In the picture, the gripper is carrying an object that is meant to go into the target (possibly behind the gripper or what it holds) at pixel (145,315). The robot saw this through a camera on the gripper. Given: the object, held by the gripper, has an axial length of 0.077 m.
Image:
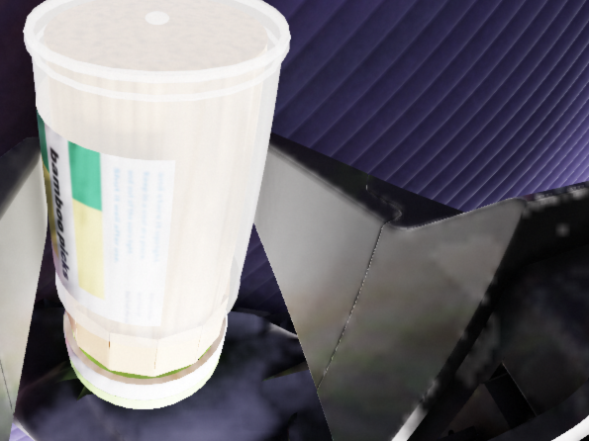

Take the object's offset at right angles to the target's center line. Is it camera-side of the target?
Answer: Yes.

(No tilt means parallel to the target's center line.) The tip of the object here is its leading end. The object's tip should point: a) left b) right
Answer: b

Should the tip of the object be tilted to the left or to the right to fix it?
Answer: The tip should be tilted to the right.
